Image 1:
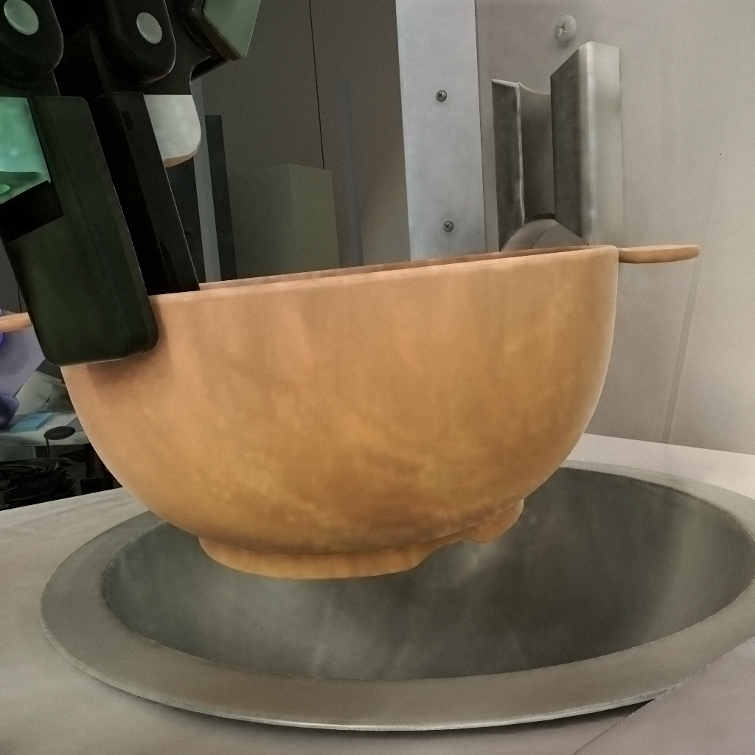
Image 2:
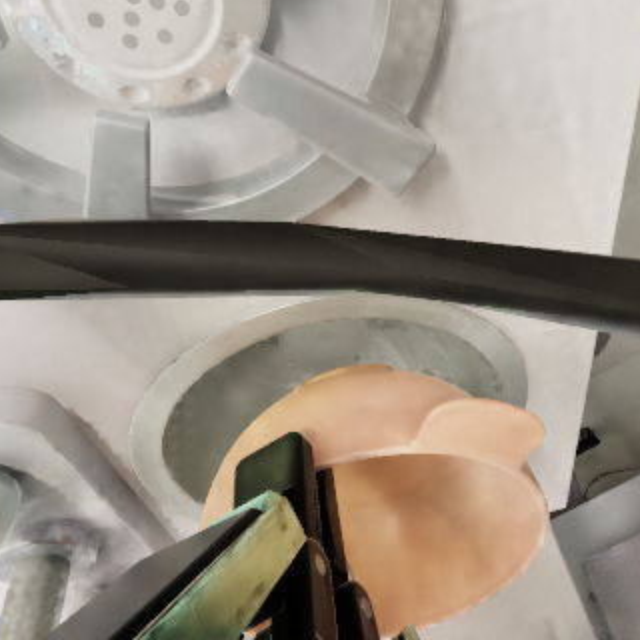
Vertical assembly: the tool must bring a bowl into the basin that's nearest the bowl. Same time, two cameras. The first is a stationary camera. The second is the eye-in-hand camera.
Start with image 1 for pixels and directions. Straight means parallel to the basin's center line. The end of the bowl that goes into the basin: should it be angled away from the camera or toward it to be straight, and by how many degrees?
Toward the camera, 3°

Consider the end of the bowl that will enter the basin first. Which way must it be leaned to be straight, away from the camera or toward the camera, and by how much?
Toward the camera, 3°

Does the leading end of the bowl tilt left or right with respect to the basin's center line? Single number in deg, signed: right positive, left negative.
3

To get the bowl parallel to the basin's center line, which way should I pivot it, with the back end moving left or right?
right

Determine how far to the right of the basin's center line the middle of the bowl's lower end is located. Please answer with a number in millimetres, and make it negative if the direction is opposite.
-13.9

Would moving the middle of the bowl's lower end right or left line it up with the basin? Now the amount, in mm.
13.9 mm right
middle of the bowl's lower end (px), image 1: [362, 512]
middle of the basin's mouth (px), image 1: [422, 530]
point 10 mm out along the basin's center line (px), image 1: [420, 489]
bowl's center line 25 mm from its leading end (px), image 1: [350, 409]
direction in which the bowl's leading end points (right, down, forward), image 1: [0.11, 0.98, 0.15]
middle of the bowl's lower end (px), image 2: [359, 428]
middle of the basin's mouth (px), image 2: [342, 437]
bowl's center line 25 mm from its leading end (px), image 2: [368, 481]
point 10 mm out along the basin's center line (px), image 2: [346, 458]
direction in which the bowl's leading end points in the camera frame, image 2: [-0.18, -0.60, 0.78]
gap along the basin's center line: 5.2 mm
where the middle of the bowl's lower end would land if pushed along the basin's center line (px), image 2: [357, 418]
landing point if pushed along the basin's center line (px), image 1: [363, 534]
